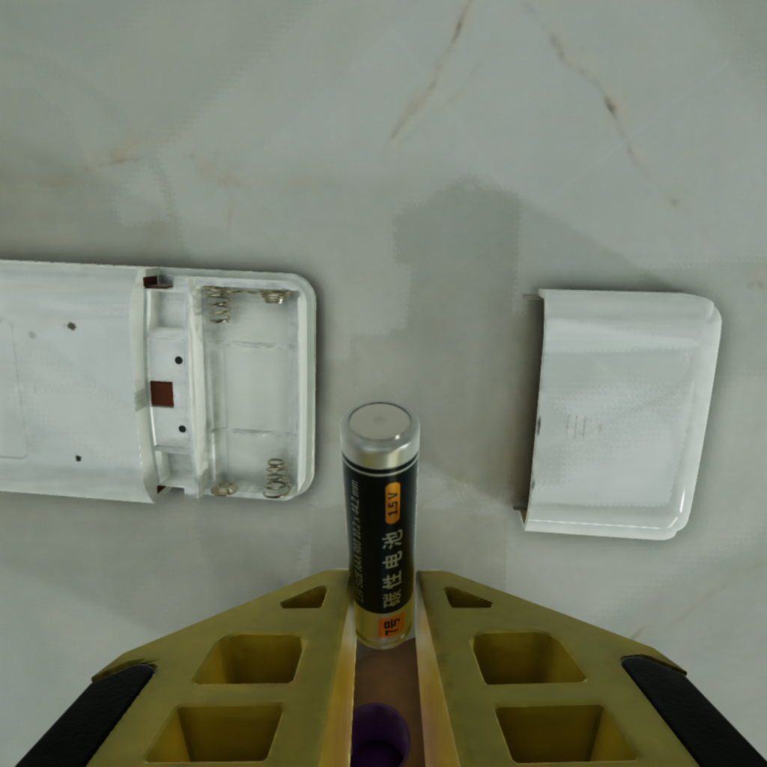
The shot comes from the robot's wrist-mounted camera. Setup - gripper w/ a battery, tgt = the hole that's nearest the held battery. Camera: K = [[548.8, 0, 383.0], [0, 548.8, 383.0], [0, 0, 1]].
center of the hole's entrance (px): (374, 740)
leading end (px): (382, 626)
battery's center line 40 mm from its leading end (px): (380, 448)
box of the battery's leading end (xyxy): [353, 601, 411, 654]
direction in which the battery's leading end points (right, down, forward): [0.01, 0.83, 0.56]
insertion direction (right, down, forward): [0.01, 0.82, 0.57]
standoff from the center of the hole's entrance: 24.6 mm
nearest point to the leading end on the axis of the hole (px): (370, 671)
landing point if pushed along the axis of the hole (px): (384, 697)
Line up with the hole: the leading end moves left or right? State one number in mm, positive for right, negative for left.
-2.2
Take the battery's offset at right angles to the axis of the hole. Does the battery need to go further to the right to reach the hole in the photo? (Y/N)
N
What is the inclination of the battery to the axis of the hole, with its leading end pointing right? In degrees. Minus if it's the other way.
-1
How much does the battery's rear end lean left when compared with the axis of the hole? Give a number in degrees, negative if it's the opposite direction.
-1
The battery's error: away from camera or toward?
Away from the camera.
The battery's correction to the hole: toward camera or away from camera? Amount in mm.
Toward camera, 7.6 mm.
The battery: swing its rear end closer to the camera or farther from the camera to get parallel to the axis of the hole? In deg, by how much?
closer, 1°
